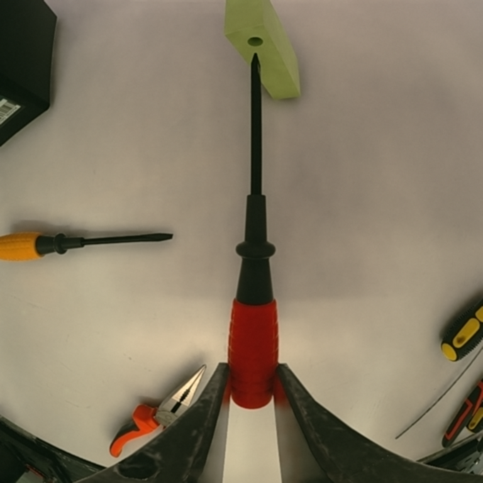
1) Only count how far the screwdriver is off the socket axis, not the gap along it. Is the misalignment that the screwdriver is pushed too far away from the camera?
Yes
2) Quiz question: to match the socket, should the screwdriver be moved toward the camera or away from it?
Toward it
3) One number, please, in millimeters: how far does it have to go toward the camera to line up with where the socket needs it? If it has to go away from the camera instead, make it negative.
+1.9 mm
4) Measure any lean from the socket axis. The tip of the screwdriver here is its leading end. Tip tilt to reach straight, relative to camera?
2.8° away from the camera.
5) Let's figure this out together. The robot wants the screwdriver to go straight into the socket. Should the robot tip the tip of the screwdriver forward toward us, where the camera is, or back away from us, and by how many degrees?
Back away from us, 2.8 degrees.
